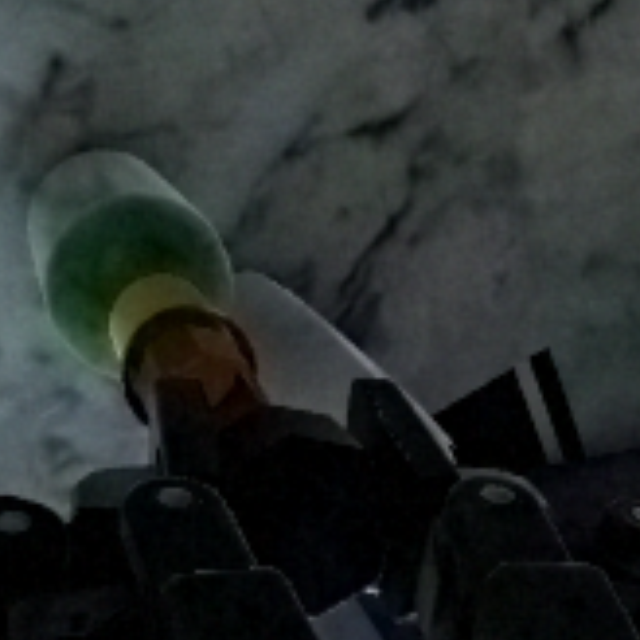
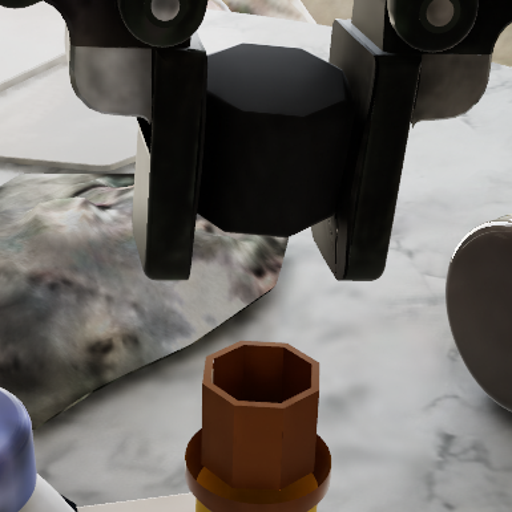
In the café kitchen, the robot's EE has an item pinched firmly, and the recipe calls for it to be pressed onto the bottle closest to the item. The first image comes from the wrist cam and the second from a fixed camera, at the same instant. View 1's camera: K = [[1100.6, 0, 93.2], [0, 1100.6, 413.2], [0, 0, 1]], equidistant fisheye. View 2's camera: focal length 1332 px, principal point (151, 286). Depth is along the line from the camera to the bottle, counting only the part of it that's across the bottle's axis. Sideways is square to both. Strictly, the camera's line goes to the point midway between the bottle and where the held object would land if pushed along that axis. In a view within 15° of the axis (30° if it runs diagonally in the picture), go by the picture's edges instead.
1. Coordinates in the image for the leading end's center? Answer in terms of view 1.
(274, 485)

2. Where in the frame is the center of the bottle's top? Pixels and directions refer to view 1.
(209, 409)

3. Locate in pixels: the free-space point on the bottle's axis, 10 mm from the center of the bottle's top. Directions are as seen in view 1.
(221, 430)

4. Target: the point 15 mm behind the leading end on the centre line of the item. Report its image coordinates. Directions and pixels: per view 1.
(295, 518)

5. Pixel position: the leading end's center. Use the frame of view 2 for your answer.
(255, 195)

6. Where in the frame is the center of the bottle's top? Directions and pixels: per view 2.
(261, 373)

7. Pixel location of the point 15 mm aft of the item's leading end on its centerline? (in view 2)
(267, 115)

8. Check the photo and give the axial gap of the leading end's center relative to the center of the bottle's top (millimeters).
36

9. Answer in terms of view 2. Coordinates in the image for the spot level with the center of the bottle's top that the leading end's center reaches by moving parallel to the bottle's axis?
(249, 378)

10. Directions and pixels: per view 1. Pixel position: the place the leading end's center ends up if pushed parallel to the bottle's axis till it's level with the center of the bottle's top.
(223, 401)

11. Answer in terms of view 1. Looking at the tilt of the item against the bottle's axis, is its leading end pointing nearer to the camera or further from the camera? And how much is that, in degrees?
8.2 deg further

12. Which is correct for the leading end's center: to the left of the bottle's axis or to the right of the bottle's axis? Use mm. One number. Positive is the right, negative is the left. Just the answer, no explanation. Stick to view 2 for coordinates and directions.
-2

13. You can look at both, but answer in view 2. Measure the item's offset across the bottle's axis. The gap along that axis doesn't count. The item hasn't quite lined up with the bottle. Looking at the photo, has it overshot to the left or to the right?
It has overshot to the left.
